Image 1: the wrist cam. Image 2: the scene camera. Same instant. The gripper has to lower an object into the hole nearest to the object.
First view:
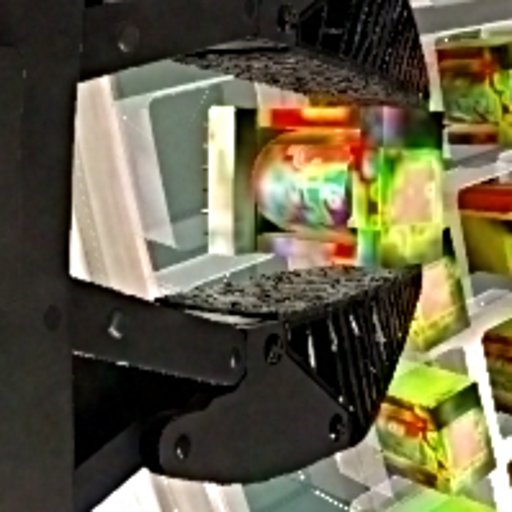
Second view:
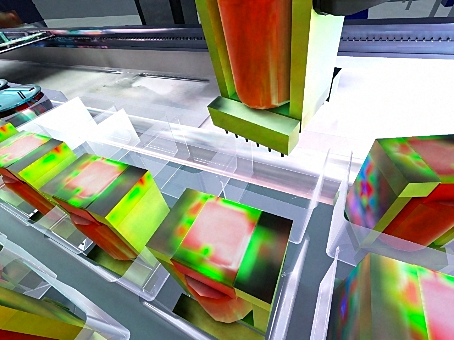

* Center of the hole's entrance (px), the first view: (228,158)
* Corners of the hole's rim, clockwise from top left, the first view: (145,95), (279,65), (304,213), (177,256)

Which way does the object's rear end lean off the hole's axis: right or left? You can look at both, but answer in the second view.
Left

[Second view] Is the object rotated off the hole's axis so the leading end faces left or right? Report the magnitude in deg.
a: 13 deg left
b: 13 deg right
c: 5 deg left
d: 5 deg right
d
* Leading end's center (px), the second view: (274,118)
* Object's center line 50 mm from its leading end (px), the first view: (405,186)

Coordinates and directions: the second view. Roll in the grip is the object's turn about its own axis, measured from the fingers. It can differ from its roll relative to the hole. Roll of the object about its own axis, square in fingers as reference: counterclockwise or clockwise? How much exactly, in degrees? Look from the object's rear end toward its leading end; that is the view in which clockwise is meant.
Counterclockwise, 2 deg

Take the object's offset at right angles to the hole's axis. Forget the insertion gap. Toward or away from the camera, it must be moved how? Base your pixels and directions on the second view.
Toward the camera

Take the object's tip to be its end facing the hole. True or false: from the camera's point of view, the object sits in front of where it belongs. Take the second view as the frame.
False
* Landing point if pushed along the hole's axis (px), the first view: (217,174)
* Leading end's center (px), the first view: (252,177)
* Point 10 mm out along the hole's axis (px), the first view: (246,159)
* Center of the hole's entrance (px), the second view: (276,160)
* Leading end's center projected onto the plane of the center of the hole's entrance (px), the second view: (272,153)
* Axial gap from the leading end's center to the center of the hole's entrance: 18.3 mm
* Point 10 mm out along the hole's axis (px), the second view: (278,142)
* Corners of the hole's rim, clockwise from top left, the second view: (251,127), (332,142), (315,211), (215,180)

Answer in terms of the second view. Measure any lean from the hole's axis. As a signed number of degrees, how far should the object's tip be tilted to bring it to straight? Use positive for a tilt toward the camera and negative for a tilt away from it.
+9°

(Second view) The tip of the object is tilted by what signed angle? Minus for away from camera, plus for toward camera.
-9°
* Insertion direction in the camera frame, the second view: [0.11, 0.70, 0.71]

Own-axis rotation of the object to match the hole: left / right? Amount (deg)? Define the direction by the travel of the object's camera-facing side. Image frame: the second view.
Right, 14 deg
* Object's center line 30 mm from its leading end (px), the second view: (270,38)

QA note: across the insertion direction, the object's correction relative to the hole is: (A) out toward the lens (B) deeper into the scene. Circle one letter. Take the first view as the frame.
B

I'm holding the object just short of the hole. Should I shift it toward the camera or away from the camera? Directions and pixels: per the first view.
I should shift it away from the camera.
